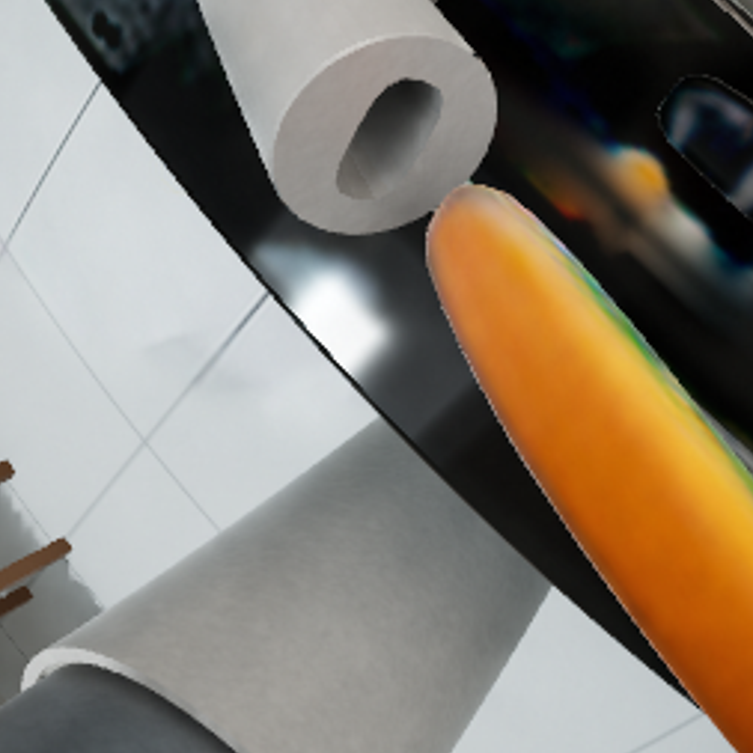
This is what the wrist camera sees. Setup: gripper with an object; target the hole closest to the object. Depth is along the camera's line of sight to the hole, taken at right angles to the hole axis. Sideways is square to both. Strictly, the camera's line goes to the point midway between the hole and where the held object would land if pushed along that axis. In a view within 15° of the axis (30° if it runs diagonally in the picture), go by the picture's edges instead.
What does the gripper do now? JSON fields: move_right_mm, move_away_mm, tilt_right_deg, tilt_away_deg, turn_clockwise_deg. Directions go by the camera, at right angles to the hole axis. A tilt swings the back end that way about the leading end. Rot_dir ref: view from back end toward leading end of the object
{"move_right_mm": -1.9, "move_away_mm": -5.6, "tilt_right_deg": 0, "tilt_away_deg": 1, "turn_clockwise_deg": 0}
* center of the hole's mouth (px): (389, 141)
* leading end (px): (454, 212)
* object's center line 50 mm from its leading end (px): (704, 561)
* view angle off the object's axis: 48°
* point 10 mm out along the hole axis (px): (422, 192)
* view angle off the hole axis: 43°
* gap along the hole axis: 10.2 mm
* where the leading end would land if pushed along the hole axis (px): (419, 161)
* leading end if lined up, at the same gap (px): (422, 193)
